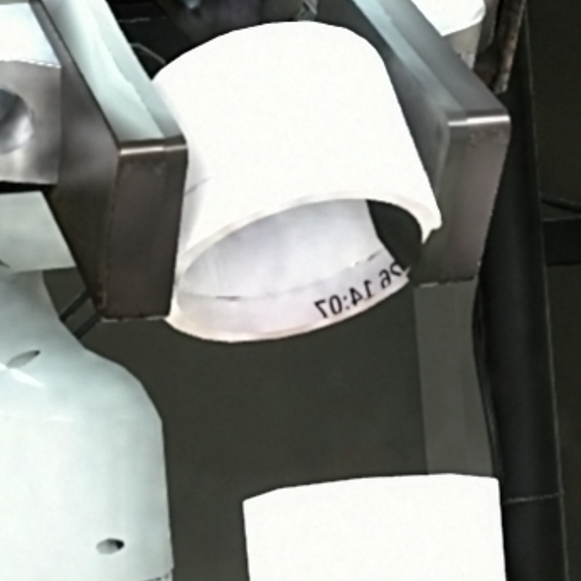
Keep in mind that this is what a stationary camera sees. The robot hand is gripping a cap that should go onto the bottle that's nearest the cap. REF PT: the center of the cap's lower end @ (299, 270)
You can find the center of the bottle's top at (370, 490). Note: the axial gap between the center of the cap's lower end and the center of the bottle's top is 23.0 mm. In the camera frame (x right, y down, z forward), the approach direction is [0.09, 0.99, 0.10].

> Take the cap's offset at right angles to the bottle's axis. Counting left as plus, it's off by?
5.4 mm
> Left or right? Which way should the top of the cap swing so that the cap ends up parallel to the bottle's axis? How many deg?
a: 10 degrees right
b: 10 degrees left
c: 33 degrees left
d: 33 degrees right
a
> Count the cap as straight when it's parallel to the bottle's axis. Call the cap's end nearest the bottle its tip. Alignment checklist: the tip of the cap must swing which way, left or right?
left
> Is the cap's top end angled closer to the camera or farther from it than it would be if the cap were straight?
It's angled farther from the camera.
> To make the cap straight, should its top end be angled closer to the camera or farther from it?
It should be angled closer to the camera.
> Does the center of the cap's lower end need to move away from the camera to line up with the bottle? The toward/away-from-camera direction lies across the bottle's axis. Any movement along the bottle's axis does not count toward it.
no
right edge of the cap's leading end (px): (442, 233)
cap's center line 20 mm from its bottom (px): (254, 115)
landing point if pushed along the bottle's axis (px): (317, 482)
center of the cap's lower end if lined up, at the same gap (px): (351, 264)
